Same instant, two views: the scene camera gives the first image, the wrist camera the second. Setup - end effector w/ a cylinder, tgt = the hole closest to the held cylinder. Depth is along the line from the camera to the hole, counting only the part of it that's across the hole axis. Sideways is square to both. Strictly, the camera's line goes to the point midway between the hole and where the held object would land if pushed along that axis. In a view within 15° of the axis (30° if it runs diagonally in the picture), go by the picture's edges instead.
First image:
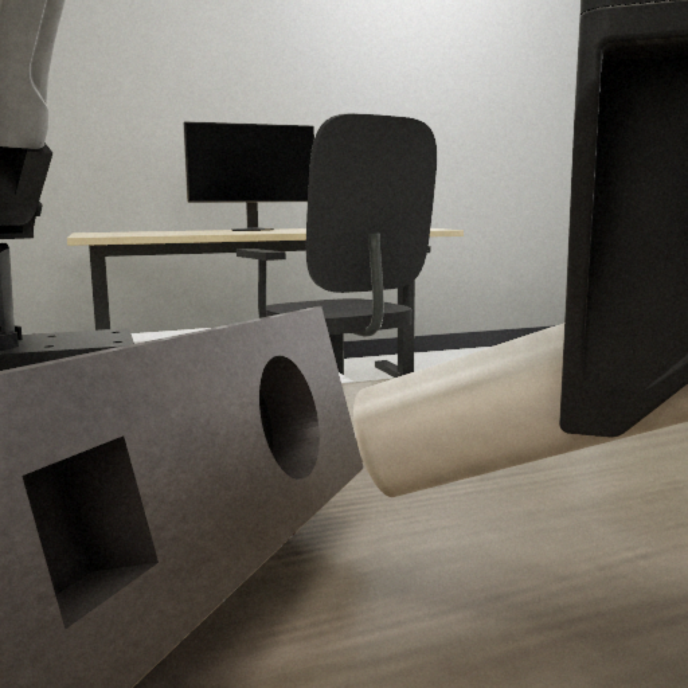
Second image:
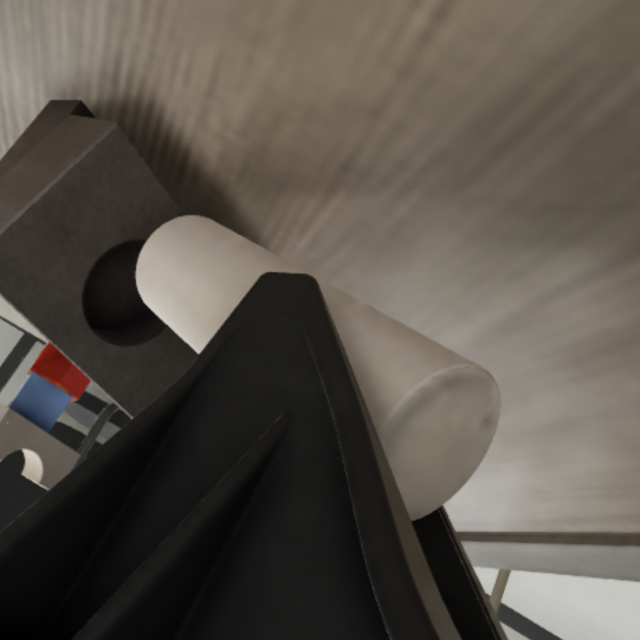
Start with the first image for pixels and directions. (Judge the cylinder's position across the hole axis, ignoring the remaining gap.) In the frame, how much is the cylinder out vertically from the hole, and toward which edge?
11 mm, toward the bottom edge
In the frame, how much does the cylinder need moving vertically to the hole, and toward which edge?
11 mm, toward the top edge
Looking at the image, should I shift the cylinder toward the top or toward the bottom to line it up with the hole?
Shift it toward the top of the image.
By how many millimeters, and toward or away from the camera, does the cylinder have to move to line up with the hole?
8 mm toward the camera.
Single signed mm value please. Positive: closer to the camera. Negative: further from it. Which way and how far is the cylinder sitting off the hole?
-8
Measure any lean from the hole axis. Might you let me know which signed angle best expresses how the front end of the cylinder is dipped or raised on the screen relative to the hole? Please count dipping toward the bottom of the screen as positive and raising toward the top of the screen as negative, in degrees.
+5°
